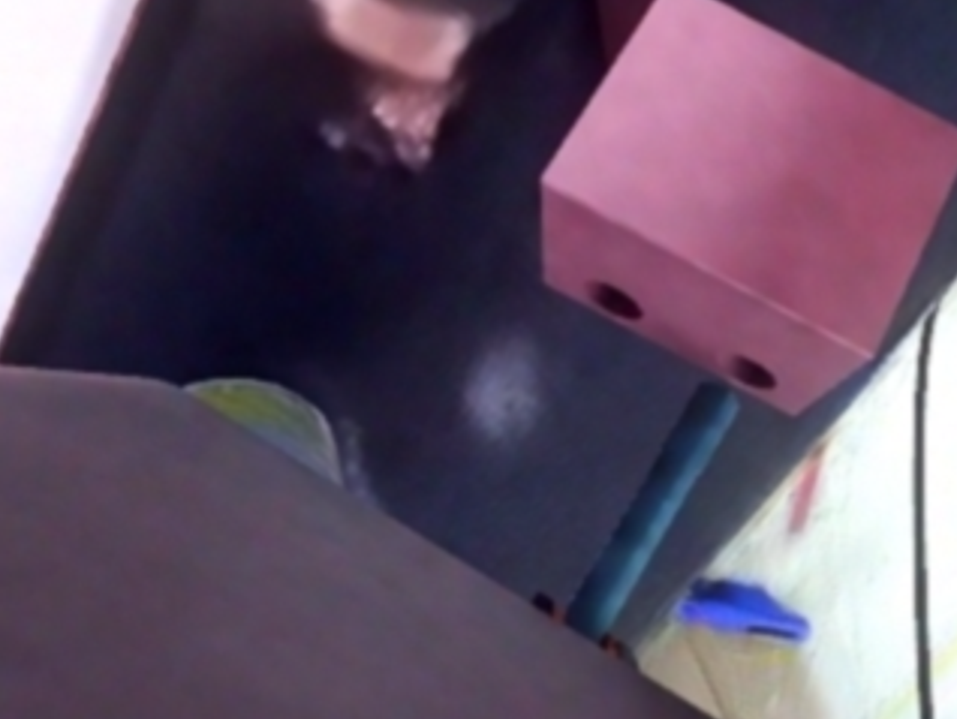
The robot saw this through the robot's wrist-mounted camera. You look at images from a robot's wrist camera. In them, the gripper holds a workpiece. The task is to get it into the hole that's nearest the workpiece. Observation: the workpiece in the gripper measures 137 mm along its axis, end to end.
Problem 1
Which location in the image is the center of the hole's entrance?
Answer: [746, 371]
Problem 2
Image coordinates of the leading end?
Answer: [720, 392]
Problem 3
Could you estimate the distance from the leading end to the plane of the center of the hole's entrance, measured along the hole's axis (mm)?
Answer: 5.4 mm
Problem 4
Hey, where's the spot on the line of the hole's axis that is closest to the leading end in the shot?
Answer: [736, 391]
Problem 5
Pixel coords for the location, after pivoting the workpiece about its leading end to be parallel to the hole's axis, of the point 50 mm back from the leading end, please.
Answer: [622, 584]
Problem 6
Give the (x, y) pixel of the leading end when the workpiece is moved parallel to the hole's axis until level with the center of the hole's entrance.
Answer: [730, 373]
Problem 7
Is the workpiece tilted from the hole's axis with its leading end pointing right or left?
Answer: right
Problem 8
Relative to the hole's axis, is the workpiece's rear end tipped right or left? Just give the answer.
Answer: left
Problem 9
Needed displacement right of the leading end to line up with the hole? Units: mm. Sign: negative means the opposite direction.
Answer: 3.1
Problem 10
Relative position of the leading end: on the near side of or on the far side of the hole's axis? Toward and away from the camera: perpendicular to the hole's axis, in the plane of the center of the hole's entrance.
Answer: far side
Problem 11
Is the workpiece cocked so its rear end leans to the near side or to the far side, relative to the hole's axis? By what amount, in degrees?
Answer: near side, 5 deg
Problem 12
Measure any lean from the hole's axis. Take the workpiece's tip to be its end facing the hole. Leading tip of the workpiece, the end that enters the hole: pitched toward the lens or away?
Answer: Away
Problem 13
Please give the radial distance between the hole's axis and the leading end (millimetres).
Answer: 6.8 mm
